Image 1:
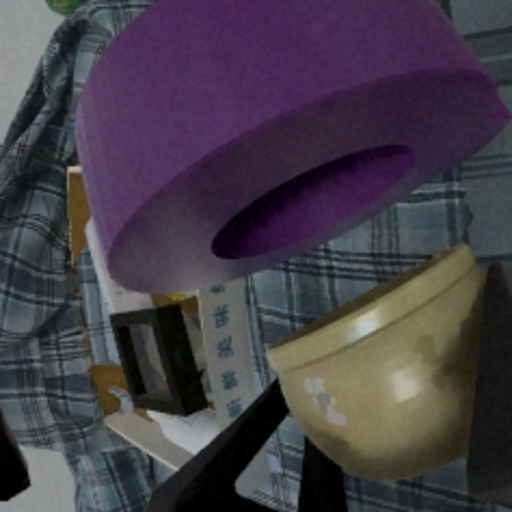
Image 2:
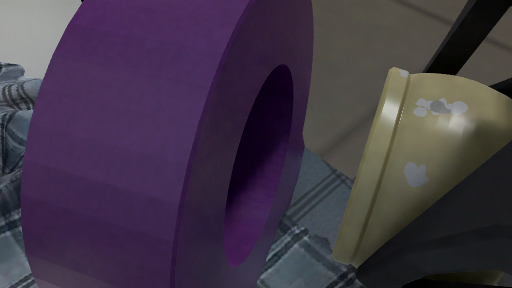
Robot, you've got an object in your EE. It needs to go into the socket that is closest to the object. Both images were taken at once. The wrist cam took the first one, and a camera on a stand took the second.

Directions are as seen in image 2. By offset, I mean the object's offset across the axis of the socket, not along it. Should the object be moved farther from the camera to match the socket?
Yes
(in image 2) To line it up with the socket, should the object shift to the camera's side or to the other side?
the other side
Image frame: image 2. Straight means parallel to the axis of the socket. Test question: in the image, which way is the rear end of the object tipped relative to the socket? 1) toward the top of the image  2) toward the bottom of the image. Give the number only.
2
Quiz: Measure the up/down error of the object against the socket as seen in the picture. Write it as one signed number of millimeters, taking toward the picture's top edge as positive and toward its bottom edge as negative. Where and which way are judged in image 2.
+9.5 mm
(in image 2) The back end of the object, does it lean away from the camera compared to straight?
Yes
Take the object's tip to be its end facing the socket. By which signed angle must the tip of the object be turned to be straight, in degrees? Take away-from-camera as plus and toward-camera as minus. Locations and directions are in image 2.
+2°
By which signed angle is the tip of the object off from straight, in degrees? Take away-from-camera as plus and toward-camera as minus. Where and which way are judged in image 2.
-2°
